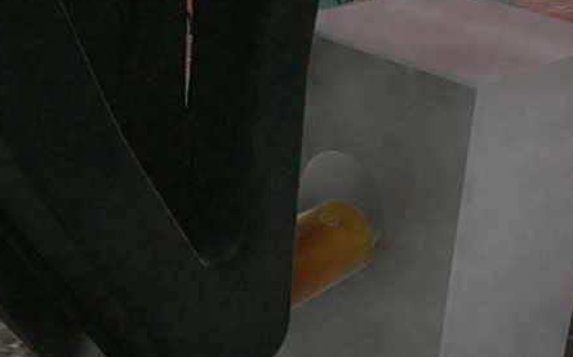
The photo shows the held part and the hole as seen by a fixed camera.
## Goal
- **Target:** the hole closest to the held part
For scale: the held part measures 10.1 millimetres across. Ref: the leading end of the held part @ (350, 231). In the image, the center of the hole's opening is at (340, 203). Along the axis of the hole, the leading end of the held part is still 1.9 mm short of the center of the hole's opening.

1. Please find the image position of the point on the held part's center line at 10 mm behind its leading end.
(301, 258)

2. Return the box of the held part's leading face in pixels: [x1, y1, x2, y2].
[321, 196, 379, 266]

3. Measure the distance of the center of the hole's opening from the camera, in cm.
16.1 cm

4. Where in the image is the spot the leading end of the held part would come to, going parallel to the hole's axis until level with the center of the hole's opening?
(359, 228)

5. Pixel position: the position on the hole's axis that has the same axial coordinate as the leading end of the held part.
(331, 207)

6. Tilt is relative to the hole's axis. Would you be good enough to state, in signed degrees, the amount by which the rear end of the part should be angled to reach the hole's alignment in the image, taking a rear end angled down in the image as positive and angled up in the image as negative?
-3°

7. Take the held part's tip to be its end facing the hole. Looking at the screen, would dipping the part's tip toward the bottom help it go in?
Yes

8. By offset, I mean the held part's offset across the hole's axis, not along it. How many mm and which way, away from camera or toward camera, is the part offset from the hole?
1.4 mm toward the camera.

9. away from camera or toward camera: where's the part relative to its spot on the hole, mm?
toward camera, 1.4 mm
